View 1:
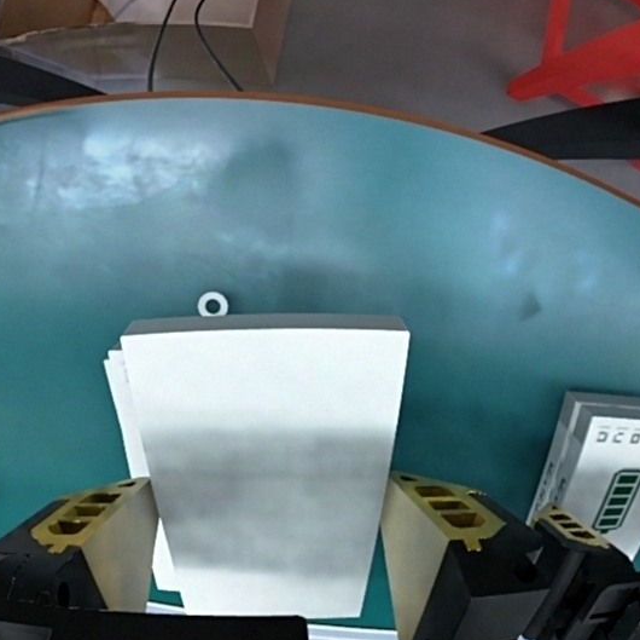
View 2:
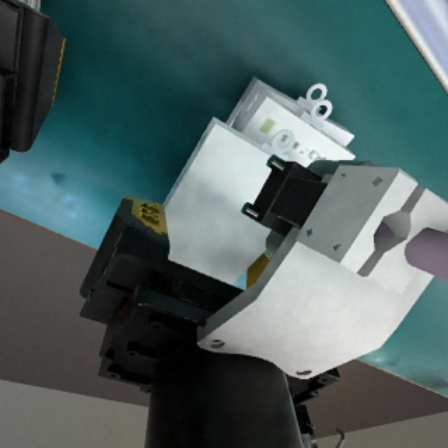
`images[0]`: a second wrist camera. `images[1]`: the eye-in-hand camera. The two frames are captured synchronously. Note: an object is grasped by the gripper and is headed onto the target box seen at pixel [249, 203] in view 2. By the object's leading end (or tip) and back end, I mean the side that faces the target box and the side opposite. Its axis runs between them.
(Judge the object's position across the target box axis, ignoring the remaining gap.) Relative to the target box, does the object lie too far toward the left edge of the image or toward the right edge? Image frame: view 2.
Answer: It lies too far toward the left edge.
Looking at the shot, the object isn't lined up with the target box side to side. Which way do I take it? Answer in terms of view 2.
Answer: Right
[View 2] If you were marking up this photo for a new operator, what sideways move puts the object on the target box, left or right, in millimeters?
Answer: Right, 31 mm
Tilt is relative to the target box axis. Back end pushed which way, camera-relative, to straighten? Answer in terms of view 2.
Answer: Away from the camera.
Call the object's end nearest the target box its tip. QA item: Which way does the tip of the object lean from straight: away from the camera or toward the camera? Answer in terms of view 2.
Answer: The tip leans 6° away from the camera.
